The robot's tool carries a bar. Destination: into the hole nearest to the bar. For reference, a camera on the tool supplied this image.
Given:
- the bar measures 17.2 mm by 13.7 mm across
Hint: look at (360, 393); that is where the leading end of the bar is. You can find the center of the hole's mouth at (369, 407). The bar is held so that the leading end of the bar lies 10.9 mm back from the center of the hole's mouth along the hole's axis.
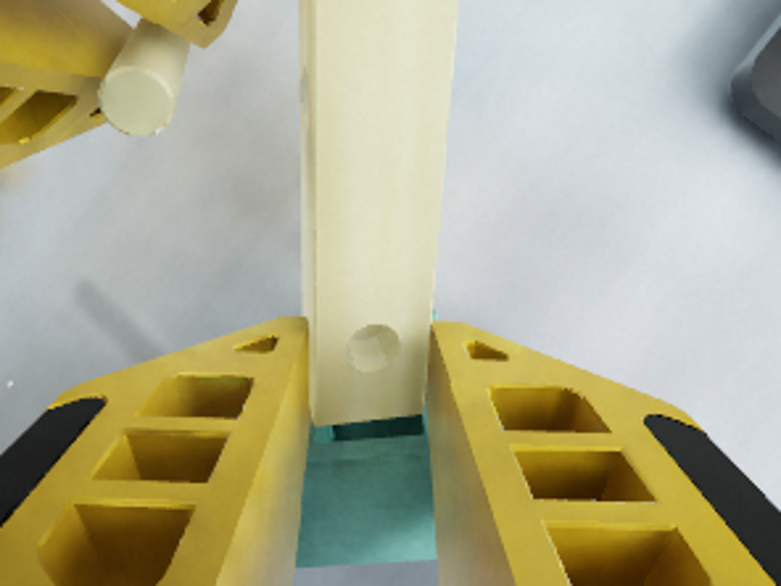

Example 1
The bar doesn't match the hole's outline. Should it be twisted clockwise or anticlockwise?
clockwise
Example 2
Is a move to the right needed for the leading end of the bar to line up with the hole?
yes
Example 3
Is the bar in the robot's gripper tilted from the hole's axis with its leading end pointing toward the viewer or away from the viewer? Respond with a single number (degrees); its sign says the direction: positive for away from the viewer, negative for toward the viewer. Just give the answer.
-1.0
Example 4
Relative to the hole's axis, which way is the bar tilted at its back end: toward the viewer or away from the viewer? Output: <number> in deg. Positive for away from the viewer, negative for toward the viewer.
1.0
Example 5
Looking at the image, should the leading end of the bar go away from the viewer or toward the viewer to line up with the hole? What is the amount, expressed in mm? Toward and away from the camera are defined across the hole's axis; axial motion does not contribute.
8.7 mm away
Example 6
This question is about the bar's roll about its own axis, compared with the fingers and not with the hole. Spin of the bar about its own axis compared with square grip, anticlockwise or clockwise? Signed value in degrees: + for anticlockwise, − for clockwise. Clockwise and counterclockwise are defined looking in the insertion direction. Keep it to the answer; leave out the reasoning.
12.8
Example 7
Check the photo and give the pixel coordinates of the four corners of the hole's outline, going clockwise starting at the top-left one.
(321, 383), (419, 375), (424, 434), (314, 443)
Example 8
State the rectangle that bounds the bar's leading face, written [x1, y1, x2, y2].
[302, 363, 424, 428]
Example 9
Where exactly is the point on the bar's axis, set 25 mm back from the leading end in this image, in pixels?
(365, 255)
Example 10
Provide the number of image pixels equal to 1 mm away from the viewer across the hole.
3.8
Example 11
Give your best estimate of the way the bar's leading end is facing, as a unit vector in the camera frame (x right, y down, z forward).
[-0.02, 0.91, 0.41]
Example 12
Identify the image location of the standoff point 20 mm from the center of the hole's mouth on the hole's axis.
(355, 316)
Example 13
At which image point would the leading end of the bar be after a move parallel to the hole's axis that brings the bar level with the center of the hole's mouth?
(369, 443)
